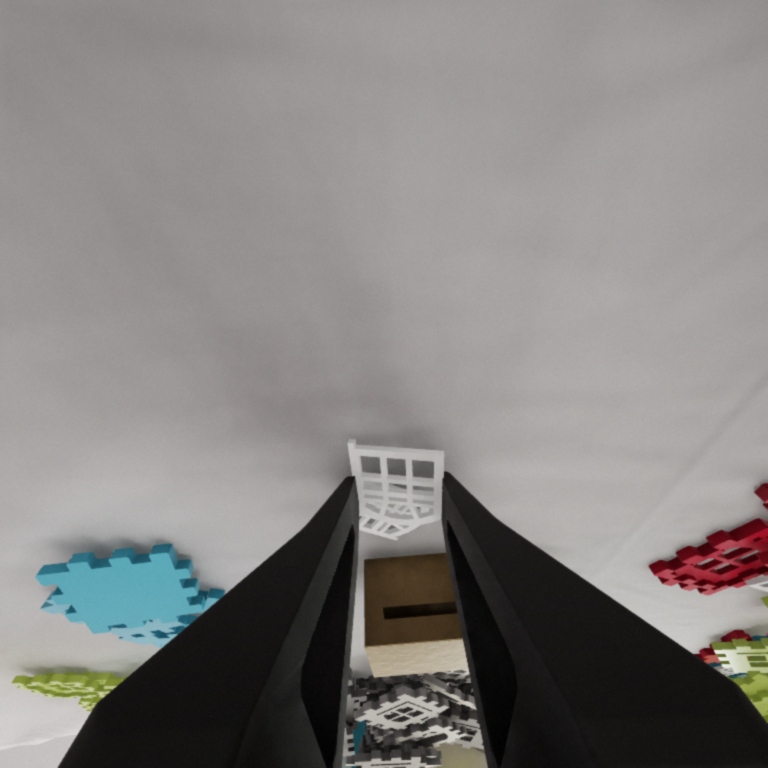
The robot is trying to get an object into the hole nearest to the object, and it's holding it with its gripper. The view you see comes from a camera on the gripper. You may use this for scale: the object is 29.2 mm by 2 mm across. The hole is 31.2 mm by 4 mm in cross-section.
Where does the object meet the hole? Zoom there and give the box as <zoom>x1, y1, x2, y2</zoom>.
<zoom>300, 400, 590, 690</zoom>
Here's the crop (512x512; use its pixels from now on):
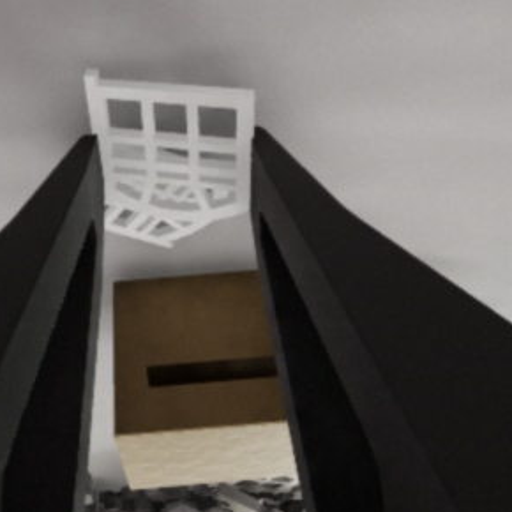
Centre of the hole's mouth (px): (216, 371)
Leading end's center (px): (176, 216)
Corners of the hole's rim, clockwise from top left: (145, 366), (284, 354), (289, 375), (146, 387)
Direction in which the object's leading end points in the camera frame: [0.07, 0.88, 0.47]
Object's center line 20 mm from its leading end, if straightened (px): (172, 155)
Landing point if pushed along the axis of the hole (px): (181, 307)

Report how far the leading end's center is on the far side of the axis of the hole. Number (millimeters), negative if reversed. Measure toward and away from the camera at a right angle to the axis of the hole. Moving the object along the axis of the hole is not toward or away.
13.1

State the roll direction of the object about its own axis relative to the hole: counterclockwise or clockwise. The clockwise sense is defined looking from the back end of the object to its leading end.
Clockwise

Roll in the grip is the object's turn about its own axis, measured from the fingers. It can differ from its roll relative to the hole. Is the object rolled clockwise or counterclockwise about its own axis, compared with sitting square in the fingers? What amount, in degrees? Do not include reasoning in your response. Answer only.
Clockwise, 11°

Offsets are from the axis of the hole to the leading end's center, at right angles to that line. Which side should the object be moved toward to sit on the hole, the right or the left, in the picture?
right

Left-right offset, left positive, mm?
7.6 mm

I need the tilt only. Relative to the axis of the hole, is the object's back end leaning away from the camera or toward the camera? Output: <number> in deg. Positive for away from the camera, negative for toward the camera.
9
